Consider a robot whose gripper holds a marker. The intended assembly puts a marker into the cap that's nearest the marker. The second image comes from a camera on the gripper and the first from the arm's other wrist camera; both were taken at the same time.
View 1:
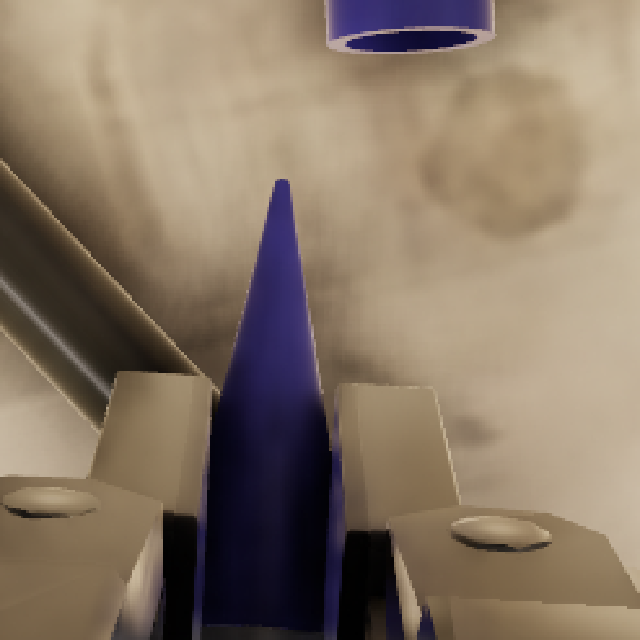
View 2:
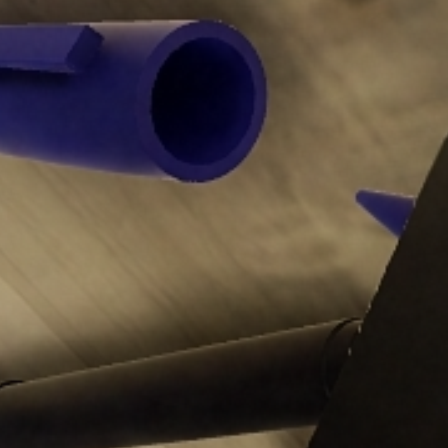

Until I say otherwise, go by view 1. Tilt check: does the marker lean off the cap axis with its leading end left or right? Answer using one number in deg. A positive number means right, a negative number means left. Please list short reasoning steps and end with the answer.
Leading end at [282, 179]
30 mm back along its center line: [262, 604]
If it were straight, that would be at [300, 606]
The difference has a component of 35.3 px left
At about 14.56 px/mm, that's 35.3 / 14.56 = 2.4 mm
Its rear end leans asin(2.4 / 30) = 5° that way, so its leading end points right
Final answer: +5
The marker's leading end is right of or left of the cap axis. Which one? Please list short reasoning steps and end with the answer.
Leading end at [282, 179], cap at [411, 41]
Gap along the axis ≈ 9.3 mm
Pushed straight in, it lands at [276, 49]
Its miss has a component of 134.5 px left
Scale that way ≈ 14.14 px/mm
Offset = 134.5 / 14.14 = 9.5 mm
Final answer: left
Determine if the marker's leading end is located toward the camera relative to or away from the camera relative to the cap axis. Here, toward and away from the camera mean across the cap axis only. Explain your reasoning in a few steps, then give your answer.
View 1: leading end at [282, 179], cap at [411, 41]
View 2: leading end at [359, 195], cap at [205, 100]
Let g be the gap along the axis, d the offset away from view 1's camera, and s the offset to the right in view 1
s ≈ -9.5 mm
In view 1 it looks 9.3 mm out along the axis: 0.99 g + 0.16 d = 9.3
In view 2 it looks 6.2 mm across the axis (down is positive): -0.71 d - 0.71 s = 6.2
Solving: g = 9.3 mm, d = 0.8 mm
Final answer: away
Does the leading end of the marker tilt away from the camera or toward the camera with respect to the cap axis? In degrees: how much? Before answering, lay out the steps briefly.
If it were straight, the marker would be seen about 84° from end-on
It's seen about 73° from end-on
Its rear end leans 84 - 73 = 11° toward the camera, so its leading end points away from the camera
Final answer: away, 11 deg
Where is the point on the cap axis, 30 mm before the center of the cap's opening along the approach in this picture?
[431, 467]
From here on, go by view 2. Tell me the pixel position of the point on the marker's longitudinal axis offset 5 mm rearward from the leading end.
[404, 216]
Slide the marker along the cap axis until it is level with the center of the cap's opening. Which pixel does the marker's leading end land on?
[273, 185]
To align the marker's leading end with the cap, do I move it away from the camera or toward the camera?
toward
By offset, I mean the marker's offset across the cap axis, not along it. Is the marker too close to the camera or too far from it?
Too far
